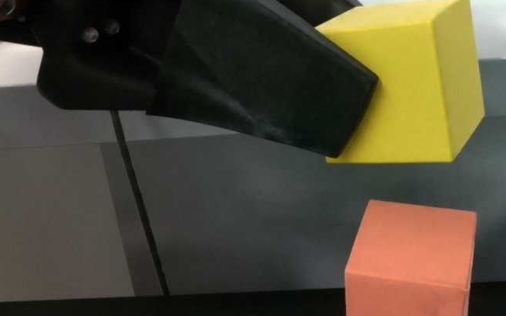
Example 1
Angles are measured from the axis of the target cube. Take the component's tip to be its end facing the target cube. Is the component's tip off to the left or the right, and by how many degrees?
The right, 10°
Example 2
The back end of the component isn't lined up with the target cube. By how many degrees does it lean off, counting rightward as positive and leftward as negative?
-10°
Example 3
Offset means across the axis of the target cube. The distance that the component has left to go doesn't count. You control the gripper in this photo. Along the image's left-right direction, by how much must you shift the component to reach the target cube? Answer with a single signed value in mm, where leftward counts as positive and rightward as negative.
-2.4 mm
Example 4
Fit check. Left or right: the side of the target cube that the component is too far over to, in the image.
Left
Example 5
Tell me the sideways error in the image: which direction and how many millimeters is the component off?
Left, 2.4 mm
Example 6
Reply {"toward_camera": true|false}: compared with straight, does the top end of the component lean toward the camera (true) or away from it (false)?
{"toward_camera": false}
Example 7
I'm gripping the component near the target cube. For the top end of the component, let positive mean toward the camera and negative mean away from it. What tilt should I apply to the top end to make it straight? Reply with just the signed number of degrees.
12
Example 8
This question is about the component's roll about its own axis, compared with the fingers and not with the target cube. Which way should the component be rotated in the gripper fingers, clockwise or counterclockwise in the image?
Counterclockwise
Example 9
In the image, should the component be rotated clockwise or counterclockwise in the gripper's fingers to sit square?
counterclockwise
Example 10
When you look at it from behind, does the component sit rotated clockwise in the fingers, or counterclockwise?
clockwise
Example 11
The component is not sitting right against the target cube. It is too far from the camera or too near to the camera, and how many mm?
Too near to the camera, by 1.8 mm.
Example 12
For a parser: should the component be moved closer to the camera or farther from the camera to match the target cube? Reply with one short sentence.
It should be moved farther from the camera.
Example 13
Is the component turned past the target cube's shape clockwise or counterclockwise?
clockwise
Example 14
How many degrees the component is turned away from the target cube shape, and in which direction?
10° clockwise
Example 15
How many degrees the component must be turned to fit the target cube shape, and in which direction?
10° counterclockwise
